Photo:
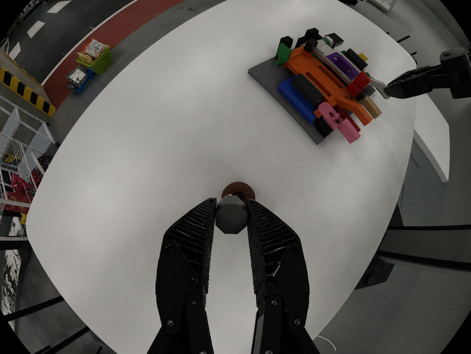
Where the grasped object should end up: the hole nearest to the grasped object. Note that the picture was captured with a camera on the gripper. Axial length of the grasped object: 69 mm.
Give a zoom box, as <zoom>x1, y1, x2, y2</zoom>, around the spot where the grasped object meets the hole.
<zoom>170, 150, 270, 250</zoom>
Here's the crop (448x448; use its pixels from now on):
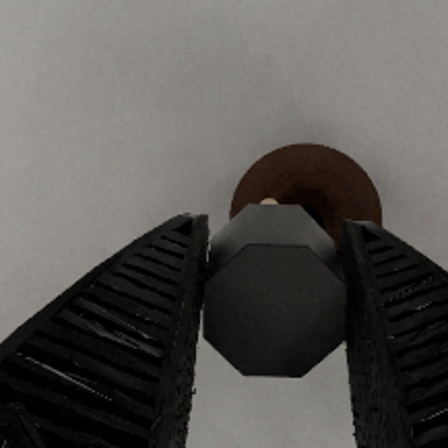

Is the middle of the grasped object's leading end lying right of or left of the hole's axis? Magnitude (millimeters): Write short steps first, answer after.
Lower end at (269, 206), hole at (309, 214)
Gap along the axis ≈ 9.3 mm
Pushed straight in, it lands at (268, 209)
Its miss has a component of 40.2 px left
Scale that way ≈ 4.1 px/mm
Offset = 40.2 / 4.1 = 9.8 mm
=> 9.8 mm left

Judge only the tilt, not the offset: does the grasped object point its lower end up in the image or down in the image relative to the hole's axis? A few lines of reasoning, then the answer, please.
Lower end at (269, 206)
50 mm back along its center line: (272, 273)
If it were straight, that would be at (270, 179)
The difference has a component of 93.1 px down in the image
At about 5.72 px/mm, that's 93.1 / 5.72 = 16.3 mm
Its top leans asin(16.3 / 50) = 19° that way, so its lower end points up in the image
=> Up

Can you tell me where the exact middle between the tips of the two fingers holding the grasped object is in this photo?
(274, 234)

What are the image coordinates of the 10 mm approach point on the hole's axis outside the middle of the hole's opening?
(311, 210)

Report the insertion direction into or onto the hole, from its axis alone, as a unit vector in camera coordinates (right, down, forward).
[-0.03, 0.19, 0.98]

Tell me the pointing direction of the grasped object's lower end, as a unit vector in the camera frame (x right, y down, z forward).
[-0.04, -0.14, 0.99]

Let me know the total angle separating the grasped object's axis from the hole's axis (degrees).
19
